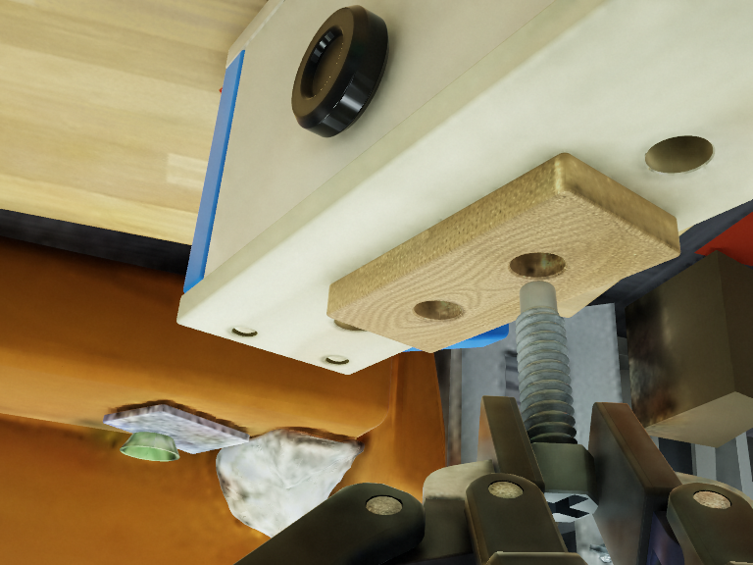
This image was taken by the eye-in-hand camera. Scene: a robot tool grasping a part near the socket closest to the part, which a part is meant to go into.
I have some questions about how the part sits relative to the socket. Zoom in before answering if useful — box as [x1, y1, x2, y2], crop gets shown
[420, 170, 670, 420]
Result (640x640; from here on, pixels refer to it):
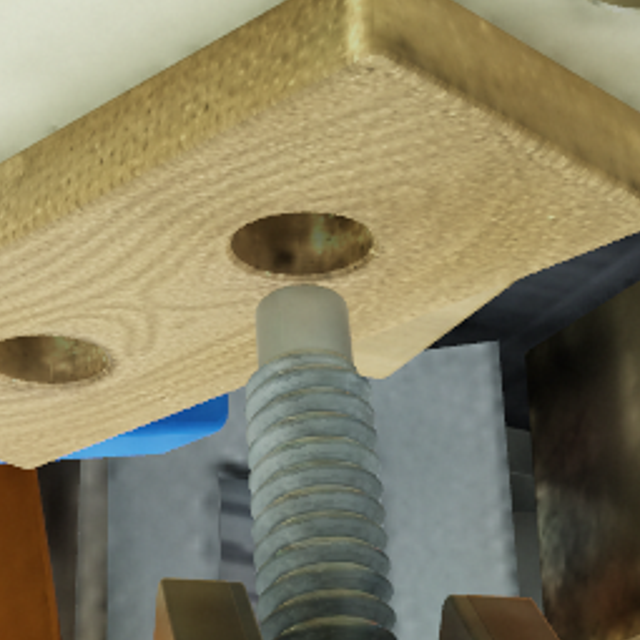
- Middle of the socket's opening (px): (301, 247)
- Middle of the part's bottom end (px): (300, 307)
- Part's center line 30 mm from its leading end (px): (324, 603)
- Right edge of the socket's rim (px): (374, 245)
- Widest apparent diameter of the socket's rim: 143 px
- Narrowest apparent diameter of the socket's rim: 65 px
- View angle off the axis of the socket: 62.2°
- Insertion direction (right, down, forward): [0.07, -0.89, 0.45]
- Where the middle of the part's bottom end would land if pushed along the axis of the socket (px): (298, 238)
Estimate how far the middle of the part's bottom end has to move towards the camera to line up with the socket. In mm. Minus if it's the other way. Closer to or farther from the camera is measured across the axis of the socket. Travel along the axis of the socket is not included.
-2
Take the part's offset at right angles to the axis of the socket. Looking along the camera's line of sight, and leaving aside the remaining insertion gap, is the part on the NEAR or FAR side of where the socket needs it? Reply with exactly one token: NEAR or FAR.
NEAR
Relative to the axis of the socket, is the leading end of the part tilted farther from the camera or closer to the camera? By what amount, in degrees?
Farther, 8.3°
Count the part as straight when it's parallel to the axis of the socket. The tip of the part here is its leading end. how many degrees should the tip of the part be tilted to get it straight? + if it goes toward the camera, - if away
+8.3°
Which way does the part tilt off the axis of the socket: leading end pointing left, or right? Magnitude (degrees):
Left, 2.5°
